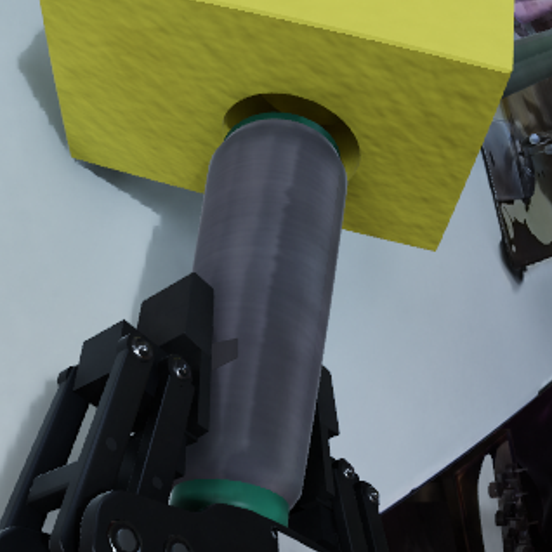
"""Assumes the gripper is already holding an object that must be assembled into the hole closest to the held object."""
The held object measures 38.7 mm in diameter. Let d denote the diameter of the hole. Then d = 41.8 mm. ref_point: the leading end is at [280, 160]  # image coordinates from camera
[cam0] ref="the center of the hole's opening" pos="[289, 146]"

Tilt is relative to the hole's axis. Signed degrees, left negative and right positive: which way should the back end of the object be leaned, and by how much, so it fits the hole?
-7°
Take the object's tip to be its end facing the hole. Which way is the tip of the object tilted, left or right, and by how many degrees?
Left, 7 degrees
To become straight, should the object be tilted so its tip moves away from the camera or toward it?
It should be tilted so its tip moves toward the camera.
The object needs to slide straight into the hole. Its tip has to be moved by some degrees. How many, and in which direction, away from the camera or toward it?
10 degrees, toward the camera.
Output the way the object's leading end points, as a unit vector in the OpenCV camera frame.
[0.08, -0.62, 0.78]
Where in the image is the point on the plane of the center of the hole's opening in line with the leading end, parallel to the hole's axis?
[285, 144]
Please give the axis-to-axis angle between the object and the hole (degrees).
12
